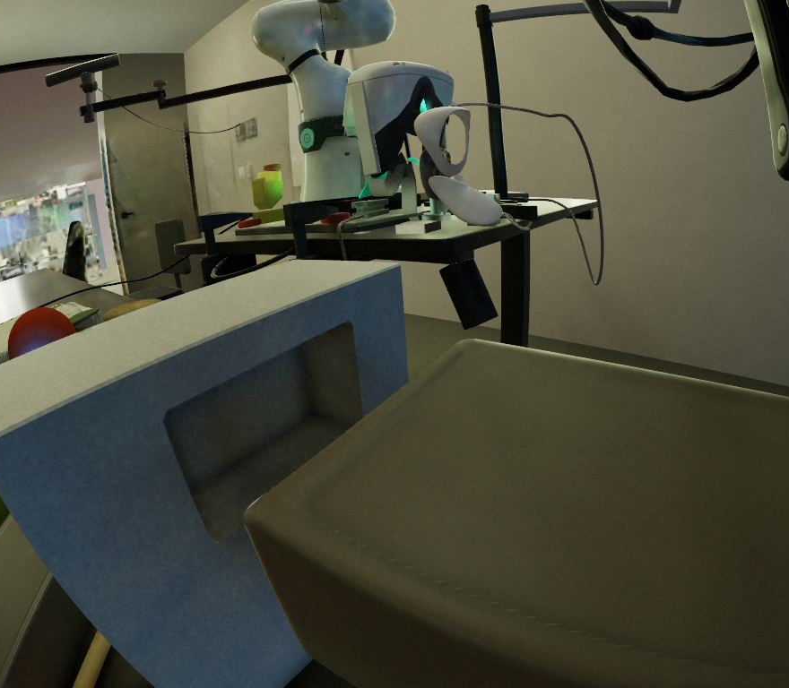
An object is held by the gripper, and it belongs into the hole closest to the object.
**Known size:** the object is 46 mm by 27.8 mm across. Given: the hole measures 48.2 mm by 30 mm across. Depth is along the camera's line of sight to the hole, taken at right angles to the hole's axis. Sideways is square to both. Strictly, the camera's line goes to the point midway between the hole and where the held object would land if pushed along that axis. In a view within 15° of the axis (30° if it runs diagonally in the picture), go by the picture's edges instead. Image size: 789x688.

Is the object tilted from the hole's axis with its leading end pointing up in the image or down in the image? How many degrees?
up, 1°
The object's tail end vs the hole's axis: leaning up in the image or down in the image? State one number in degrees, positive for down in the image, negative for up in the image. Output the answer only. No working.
1
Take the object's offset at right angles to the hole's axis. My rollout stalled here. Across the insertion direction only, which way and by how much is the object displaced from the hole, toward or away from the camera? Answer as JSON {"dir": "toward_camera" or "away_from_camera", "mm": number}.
{"dir": "toward_camera", "mm": 9.6}
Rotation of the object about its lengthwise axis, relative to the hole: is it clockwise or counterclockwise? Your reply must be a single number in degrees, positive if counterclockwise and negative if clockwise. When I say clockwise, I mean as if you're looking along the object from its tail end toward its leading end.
1
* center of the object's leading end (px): [386, 482]
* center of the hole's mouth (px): [285, 426]
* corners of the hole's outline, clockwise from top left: [160, 413], [351, 318], [365, 431], [214, 546]
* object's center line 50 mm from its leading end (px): [750, 589]
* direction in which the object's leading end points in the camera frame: [-0.80, -0.16, 0.57]
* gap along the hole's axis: 31.1 mm
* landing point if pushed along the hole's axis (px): [247, 423]
